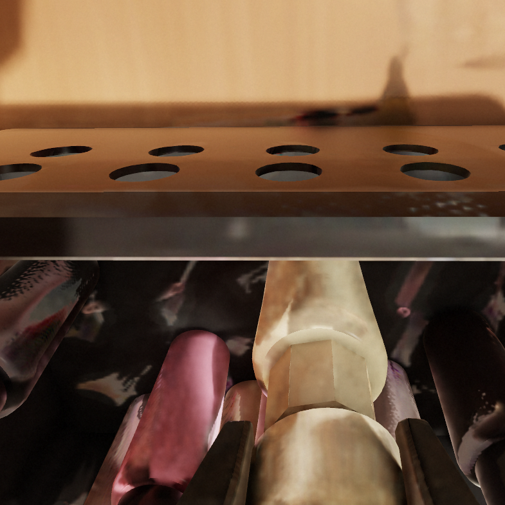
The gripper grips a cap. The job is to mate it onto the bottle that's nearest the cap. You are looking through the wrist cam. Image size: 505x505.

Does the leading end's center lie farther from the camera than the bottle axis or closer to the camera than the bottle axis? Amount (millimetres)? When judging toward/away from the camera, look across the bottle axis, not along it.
0 mm

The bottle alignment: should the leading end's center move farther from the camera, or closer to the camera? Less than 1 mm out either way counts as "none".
none

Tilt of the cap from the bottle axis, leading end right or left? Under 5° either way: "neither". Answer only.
neither

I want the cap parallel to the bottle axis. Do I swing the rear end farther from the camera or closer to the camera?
Farther
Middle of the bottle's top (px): [322, 444]
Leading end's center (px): [324, 463]
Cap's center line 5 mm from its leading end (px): [325, 487]
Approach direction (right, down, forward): [0.02, -0.38, 0.92]
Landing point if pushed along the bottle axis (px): [324, 445]
